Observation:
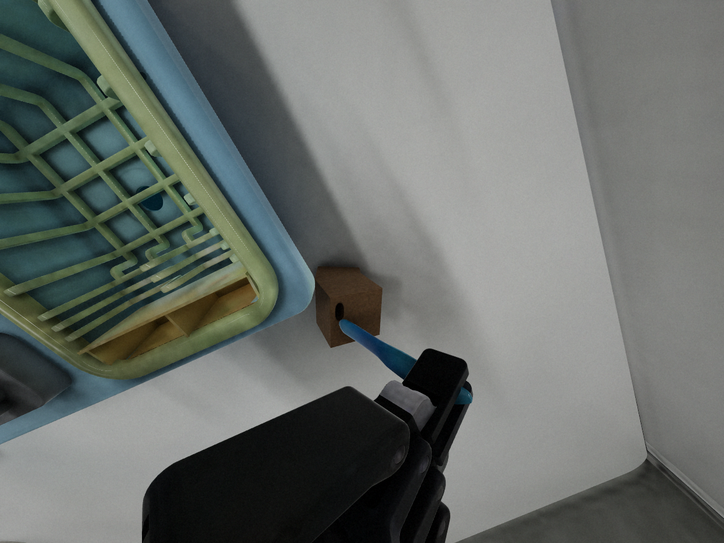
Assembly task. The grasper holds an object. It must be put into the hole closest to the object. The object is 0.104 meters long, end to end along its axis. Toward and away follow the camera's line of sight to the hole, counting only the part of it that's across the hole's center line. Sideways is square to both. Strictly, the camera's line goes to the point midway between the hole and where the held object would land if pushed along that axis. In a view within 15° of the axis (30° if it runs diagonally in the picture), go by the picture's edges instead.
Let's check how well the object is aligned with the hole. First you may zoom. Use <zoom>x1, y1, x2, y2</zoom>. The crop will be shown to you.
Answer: <zoom>290, 280, 390, 380</zoom>
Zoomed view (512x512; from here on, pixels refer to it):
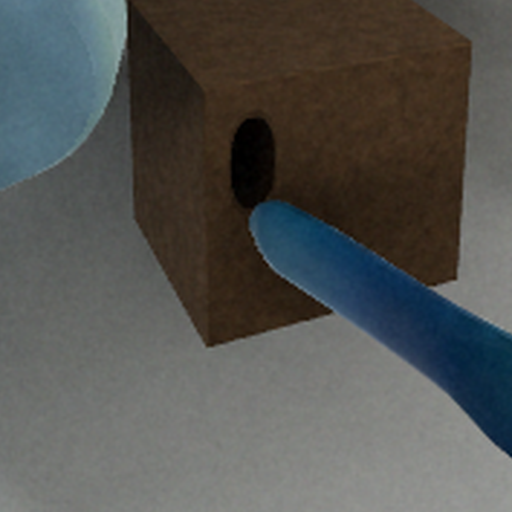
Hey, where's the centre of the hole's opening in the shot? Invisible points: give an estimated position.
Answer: (252, 163)
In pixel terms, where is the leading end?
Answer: (254, 221)
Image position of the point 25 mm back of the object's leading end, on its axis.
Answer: (352, 284)
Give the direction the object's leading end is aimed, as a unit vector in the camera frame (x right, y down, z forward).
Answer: [-0.61, -0.17, 0.78]
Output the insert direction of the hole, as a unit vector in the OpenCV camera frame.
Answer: [-0.44, -0.30, 0.85]
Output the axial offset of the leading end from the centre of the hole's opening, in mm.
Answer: 7.0 mm
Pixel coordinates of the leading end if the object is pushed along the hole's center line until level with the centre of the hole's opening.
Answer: (238, 199)
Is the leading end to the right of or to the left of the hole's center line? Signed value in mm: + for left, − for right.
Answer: 5.1
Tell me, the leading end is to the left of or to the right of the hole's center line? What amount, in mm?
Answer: left, 5.1 mm
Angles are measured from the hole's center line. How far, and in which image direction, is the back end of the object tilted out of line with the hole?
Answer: 13° to the right
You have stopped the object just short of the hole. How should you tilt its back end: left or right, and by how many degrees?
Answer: Left, 13°
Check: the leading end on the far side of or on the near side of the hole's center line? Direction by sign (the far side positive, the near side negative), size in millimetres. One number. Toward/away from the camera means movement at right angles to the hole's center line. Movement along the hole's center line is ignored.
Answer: 3.7
